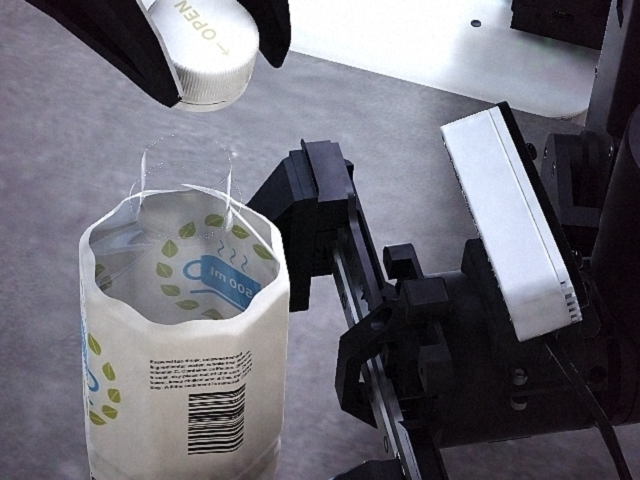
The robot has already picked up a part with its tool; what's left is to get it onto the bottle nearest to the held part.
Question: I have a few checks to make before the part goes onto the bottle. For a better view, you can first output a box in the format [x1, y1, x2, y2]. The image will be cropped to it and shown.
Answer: [0, 0, 290, 290]
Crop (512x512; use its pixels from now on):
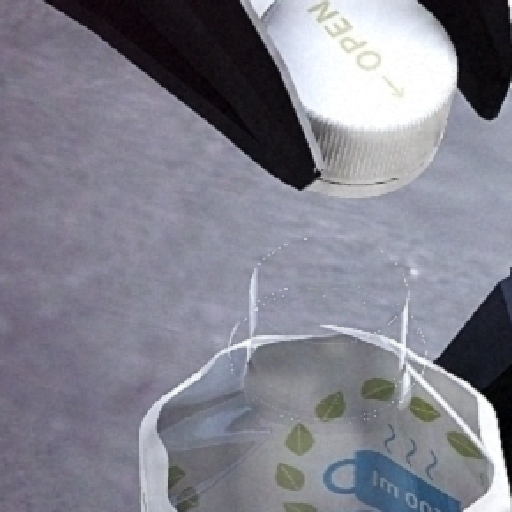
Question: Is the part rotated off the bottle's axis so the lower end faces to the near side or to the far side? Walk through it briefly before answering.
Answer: If it were straight, the part would be seen about 51° from end-on
It's seen about 40° from end-on
Its upper end leans 51 - 40 = 11° to the near side, so its lower end points to the far side
Answer: far side
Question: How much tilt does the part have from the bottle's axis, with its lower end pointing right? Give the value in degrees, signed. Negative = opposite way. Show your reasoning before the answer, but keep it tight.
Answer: Lower end at [341, 117]
10 mm back along its center line: [352, 74]
If it were straight, that would be at [342, 64]
The difference has a component of 9.4 px right
At about 6.89 px/mm, that's 9.4 / 6.89 = 1.4 mm
Its upper end leans asin(1.4 / 10) = 8° that way, so its lower end points left
Answer: -8
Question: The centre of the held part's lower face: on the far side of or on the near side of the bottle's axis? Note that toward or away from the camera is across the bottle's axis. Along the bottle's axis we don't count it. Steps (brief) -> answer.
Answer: Lower end at [341, 117], bottle at [329, 288]
Gap along the axis ≈ 31.9 mm
Pushed straight on, it lands at [335, 276]
Its miss has a component of 11.9 px to the far side
Scale that way ≈ 4.36 px/mm
Offset = 11.9 / 4.36 = 2.7 mm
Answer: far side
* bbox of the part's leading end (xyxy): [240, 39, 440, 198]
